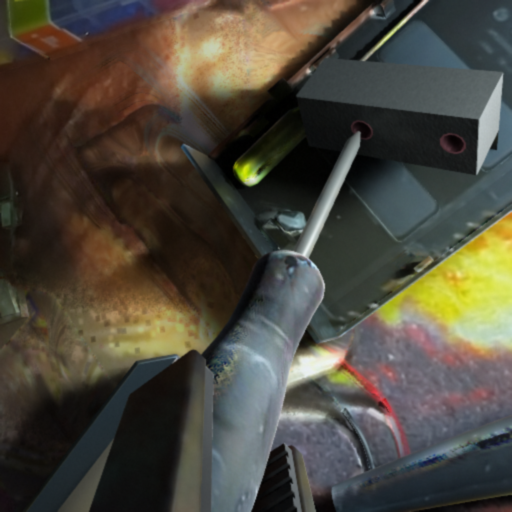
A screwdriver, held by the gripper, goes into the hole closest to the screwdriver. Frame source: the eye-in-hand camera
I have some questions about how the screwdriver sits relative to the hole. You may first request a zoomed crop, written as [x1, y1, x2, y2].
[300, 100, 410, 210]
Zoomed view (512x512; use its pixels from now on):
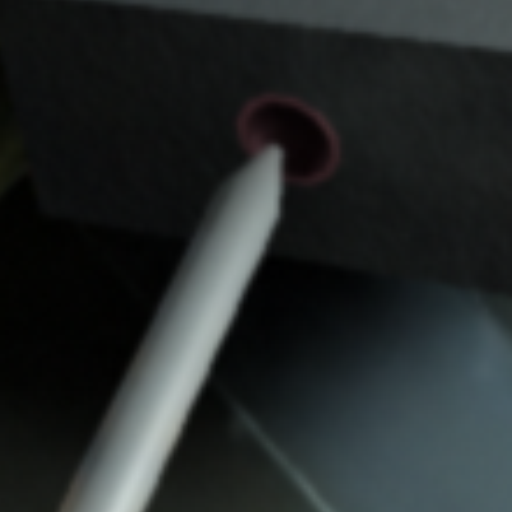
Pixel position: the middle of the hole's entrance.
(288, 140)
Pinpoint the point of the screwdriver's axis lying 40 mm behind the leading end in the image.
(129, 441)
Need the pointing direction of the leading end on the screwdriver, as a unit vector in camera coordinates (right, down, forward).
[0.39, -0.68, 0.62]
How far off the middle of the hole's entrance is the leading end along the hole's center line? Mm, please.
3.7 mm
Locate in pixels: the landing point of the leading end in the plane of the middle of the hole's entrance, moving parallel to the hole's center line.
(290, 124)
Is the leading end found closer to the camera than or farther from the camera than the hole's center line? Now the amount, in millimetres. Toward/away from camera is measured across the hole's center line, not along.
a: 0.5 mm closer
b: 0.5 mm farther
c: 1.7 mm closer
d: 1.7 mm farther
c
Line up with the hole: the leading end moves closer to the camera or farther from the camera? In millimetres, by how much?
farther, 1.7 mm
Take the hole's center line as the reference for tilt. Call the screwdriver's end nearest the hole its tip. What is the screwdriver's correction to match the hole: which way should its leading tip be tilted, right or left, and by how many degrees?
Right, 4 degrees
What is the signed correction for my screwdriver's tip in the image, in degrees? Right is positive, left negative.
4°
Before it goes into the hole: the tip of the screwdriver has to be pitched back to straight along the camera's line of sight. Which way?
Toward the lens
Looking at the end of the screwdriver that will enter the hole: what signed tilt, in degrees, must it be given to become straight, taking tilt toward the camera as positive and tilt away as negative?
12°
